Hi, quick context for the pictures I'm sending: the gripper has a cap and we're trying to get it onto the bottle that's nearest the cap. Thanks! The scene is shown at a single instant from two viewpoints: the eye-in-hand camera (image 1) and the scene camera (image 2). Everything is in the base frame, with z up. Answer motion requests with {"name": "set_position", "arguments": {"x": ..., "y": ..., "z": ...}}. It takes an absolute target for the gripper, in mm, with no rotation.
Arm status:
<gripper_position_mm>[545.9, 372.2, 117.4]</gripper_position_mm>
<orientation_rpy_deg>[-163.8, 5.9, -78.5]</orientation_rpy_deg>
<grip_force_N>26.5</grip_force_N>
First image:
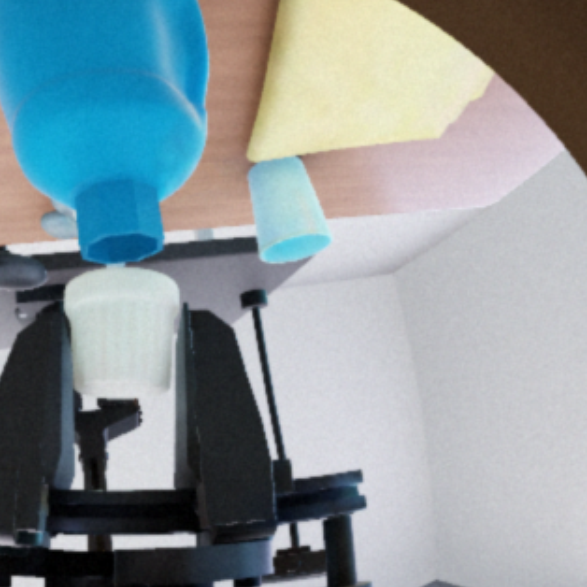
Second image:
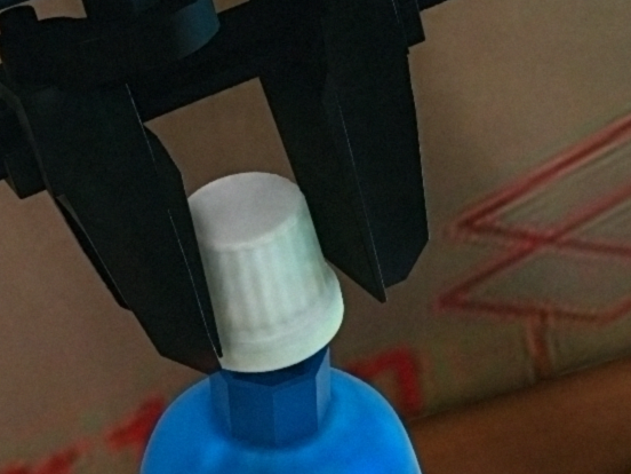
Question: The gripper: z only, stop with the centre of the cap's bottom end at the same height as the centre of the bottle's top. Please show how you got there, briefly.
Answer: Now at [545.9, 372.2, 117.4]
Move by [0.0, 0.0, -8.8]
x: 545.9 + 0.0 = 545.9
y: 372.2 + 0.0 = 372.2
z: 117.4 - 8.8 = 108.6
Answer: {"name": "set_position", "arguments": {"x": 545.9, "y": 372.2, "z": 108.6}}
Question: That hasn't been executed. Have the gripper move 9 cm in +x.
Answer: {"name": "set_position", "arguments": {"x": 635.9, "y": 372.2, "z": 117.4}}
